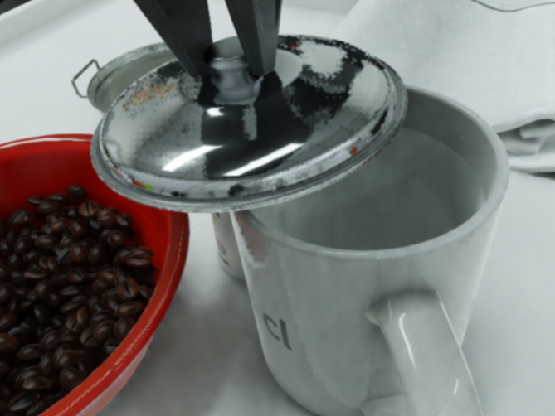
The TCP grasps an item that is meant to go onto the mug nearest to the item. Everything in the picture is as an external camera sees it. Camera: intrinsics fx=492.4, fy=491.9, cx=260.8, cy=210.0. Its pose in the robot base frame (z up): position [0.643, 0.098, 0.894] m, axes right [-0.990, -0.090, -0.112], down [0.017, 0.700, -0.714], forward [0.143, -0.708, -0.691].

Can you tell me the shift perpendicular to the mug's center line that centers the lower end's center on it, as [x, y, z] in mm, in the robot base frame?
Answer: [-33.8, 10.4, 0.0]
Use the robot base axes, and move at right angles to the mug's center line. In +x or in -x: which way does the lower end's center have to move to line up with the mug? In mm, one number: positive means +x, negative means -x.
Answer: -34
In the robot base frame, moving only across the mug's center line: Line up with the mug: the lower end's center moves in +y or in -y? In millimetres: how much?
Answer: 10 mm +y
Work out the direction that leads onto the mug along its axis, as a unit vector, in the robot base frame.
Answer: [0.00, 0.00, -1.00]
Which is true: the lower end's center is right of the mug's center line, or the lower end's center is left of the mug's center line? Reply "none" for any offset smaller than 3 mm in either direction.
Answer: left
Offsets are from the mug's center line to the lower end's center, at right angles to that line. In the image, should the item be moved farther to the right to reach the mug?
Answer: Yes
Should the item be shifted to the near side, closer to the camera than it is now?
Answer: Yes
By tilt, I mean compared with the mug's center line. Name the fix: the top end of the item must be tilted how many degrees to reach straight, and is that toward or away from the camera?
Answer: 4 degrees toward the camera
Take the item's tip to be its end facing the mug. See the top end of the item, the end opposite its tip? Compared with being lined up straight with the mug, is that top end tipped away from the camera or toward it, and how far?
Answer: Away from the camera, 4 degrees.
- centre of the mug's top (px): (359, 149)
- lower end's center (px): (245, 112)
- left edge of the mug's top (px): (222, 160)
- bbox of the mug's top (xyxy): [223, 79, 510, 255]
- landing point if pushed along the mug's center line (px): (248, 133)
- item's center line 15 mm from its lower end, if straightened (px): (238, 66)
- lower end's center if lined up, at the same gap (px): (360, 127)
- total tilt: 5°
